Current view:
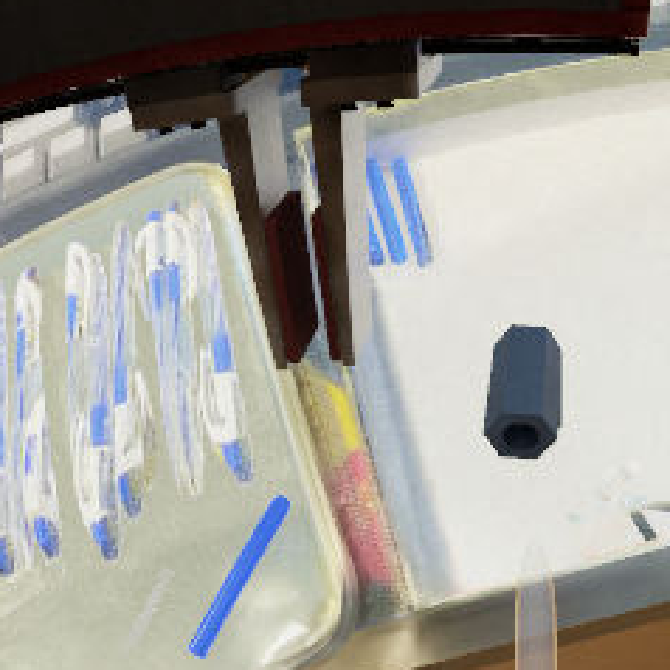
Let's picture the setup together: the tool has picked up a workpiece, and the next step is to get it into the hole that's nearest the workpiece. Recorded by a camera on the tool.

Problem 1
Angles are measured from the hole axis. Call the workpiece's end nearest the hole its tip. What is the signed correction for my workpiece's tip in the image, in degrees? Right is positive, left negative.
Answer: 3.1°

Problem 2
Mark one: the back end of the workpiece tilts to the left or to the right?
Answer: right

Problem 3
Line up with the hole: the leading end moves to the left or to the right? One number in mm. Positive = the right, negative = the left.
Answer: -5.2

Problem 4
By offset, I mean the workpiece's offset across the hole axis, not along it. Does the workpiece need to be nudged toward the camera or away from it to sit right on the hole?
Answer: Toward it
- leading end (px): x=534, y=544
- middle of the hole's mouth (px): x=520, y=436
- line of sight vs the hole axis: 45.4°
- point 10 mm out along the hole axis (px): x=518, y=466
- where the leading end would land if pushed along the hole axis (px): x=540, y=443
